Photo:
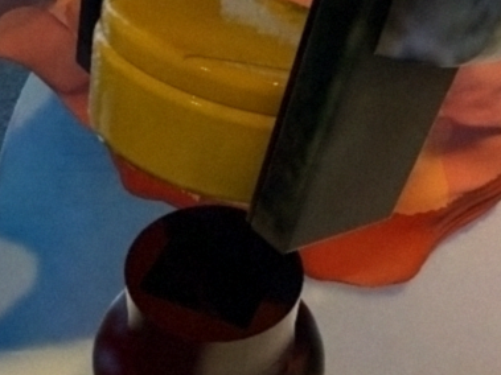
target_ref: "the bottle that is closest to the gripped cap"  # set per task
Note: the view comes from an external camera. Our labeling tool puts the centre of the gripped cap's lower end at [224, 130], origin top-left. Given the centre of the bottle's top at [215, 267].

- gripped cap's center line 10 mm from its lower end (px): [241, 67]
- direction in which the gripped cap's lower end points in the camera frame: [-0.24, 0.79, 0.57]
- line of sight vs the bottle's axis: 40.4°
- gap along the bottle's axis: 30.7 mm
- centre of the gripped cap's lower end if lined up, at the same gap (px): [222, 133]
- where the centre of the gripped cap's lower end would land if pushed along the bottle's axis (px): [216, 264]
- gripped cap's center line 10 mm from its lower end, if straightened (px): [227, 72]
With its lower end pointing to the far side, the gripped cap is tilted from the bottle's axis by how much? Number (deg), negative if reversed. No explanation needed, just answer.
-12.2
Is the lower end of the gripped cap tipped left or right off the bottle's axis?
left
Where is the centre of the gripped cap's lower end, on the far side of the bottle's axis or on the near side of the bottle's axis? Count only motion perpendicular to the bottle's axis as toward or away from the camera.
far side
